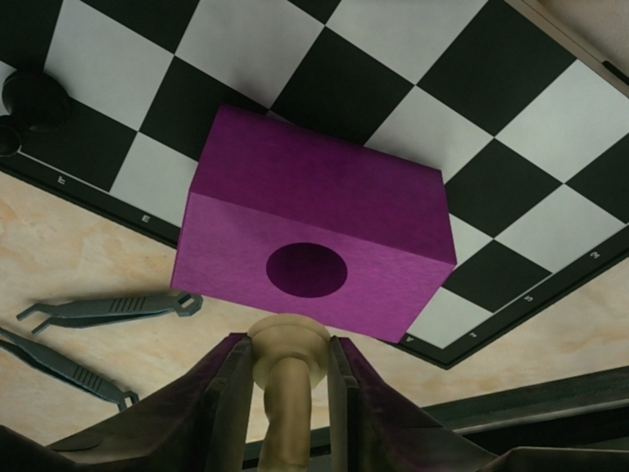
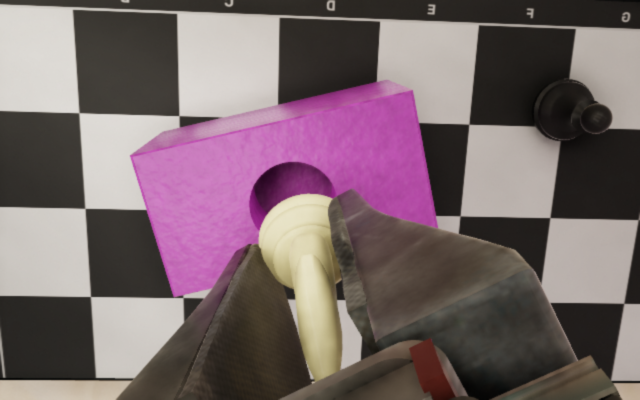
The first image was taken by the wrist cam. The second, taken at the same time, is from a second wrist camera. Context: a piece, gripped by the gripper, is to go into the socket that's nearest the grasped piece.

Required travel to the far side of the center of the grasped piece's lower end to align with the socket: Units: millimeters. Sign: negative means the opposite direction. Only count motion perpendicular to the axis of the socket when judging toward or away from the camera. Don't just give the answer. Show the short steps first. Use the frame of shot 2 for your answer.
Shot 2: leading end at (308, 238), socket at (293, 205)
Shot 1: leading end at (288, 345), socket at (306, 271)
Let g be the gap along the axis, d the offset away from shot 2's camera, and s the offset to the right in shot 2
s ≈ 3.6 mm
In shot 2 it looks 8.4 mm out along the axis: 0.26 g + 0.96 d - 0.04 s = 8.4
In shot 1 it looks 20.8 mm out along the axis: 0.74 g - 0.62 d - 0.26 s = 20.8
Solving: g = 30.0 mm, d = 0.8 mm
Answer: -0.8

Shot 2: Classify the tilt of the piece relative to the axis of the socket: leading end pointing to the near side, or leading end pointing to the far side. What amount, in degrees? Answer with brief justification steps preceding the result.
If it were straight, the piece would be seen about 18° from end-on
It's seen about 28° from end-on
Its rear end leans 28 - 18 = 10° to the far side, so its leading end points to the near side
Answer: 10° to the near side
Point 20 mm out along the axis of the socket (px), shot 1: (301, 322)
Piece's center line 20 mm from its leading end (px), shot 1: (285, 404)
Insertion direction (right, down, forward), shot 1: [0.07, -0.69, 0.72]
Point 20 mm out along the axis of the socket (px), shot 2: (294, 224)
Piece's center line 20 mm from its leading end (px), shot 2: (313, 280)
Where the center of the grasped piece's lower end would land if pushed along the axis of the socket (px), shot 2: (305, 206)
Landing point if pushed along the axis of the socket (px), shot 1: (297, 266)
